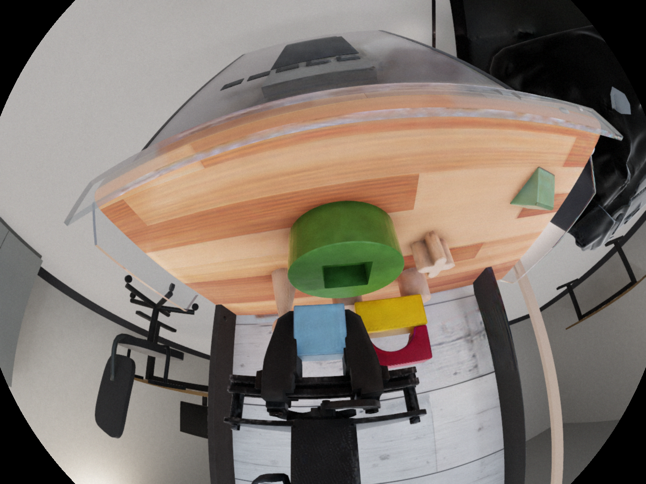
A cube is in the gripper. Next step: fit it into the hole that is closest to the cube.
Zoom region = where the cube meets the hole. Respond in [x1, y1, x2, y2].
[200, 210, 370, 380]
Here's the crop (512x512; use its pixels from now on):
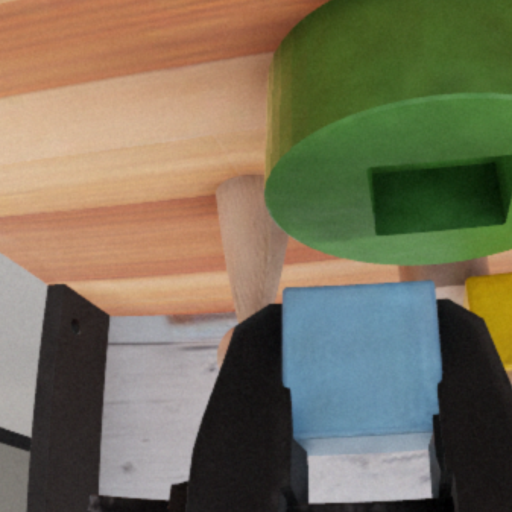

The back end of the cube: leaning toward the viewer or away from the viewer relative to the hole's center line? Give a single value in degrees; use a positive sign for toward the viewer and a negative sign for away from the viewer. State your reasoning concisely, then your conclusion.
If it were straight, the cube would be seen about 71° from end-on
It's seen about 71° from end-on
Its back end leans 71 - 71 = 0°
=> 0

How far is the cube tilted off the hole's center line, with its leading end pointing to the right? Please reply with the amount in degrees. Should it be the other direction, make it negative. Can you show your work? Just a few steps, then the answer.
Leading end at [361, 308]
20 mm back along its center line: [365, 402]
If it were straight, that would be at [367, 402]
The difference has a component of 1.4 px to the left
At about 5.11 px/mm, that's 1.4 / 5.11 = 0.3 mm
Its back end leans asin(0.3 / 20) = 1° that way, so its leading end points to the right
=> 1

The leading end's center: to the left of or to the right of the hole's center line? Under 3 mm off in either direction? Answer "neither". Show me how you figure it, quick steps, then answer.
Leading end at [361, 308], hole at [442, 199]
Gap along the axis ≈ 23.5 mm
Pushed straight in, it lands at [356, 207]
Its miss has a component of 87.0 px to the left
Scale that way ≈ 4.56 px/mm
Offset = 87.0 / 4.56 = 19.1 mm
=> Left
